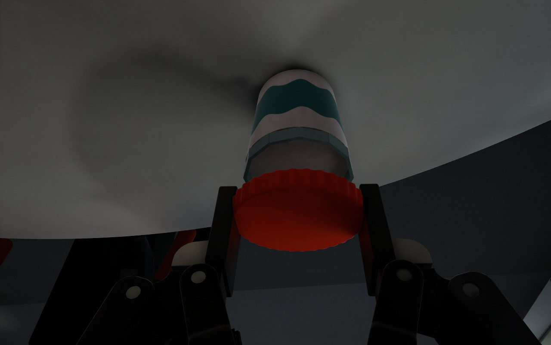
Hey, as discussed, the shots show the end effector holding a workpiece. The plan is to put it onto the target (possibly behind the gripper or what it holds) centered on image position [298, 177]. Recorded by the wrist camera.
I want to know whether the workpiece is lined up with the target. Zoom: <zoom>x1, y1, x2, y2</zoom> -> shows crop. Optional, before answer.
<zoom>170, 80, 380, 290</zoom>
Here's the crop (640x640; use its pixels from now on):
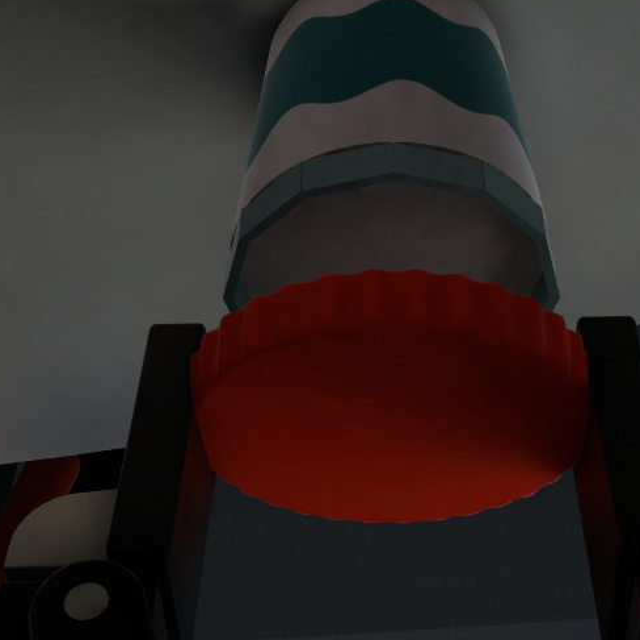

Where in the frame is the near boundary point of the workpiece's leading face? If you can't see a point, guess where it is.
[385, 264]

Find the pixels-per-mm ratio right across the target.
7.3

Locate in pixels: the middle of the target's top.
[390, 298]

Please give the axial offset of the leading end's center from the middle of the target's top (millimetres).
14.7 mm

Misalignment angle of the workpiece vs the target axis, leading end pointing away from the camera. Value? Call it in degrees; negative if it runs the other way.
-7.4

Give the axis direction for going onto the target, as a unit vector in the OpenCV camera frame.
[0.02, -0.73, 0.68]

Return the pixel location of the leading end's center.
[389, 384]

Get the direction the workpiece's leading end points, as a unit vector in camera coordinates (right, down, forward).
[0.02, -0.81, 0.58]

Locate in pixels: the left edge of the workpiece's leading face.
[189, 387]

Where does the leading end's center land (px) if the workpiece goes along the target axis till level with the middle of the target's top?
[387, 299]

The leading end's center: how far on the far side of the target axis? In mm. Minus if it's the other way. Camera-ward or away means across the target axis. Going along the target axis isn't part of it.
+0.3

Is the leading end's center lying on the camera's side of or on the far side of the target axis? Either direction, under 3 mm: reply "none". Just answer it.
none
